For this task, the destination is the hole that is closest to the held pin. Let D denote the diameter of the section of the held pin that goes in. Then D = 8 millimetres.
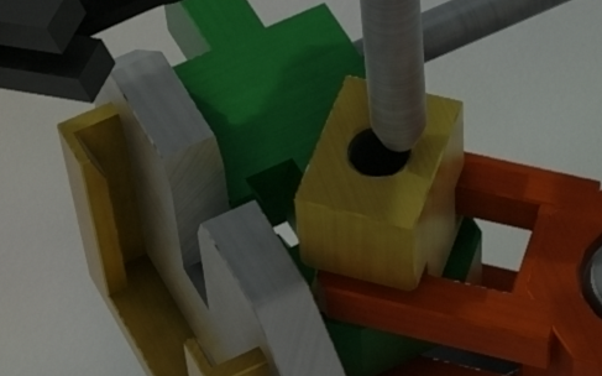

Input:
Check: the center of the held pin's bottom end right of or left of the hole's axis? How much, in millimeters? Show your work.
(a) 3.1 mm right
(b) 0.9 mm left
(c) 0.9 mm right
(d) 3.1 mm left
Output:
Bottom at [400, 138], hole at [378, 149]
Gap along the axis ≈ 3.7 mm
Pushed straight in, it lands at [400, 154]
Its miss has a component of 21.8 px right
Scale that way ≈ 6.98 px/mm
Offset = 21.8 / 6.98 = 3.1 mm
So: a

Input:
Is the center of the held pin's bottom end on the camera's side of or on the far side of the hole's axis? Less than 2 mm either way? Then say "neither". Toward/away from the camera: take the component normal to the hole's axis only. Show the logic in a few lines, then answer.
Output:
Bottom at [400, 138], hole at [378, 149]
Gap along the axis ≈ 3.7 mm
Pushed straight in, it lands at [400, 154]
Its miss has a component of 5.3 px towards the camera
Scale that way ≈ 5.54 px/mm
Offset = 5.3 / 5.54 = 1.0 mm
So: neither

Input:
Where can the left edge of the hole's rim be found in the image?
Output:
[347, 150]

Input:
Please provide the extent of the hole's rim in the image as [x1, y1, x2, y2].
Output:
[347, 125, 409, 174]

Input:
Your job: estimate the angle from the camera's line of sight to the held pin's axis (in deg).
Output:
39

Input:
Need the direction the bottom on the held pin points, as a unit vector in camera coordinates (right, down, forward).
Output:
[0.06, 0.56, 0.82]

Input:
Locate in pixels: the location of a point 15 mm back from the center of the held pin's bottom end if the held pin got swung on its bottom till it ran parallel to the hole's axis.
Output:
[398, 70]

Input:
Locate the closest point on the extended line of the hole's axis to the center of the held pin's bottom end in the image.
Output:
[378, 133]
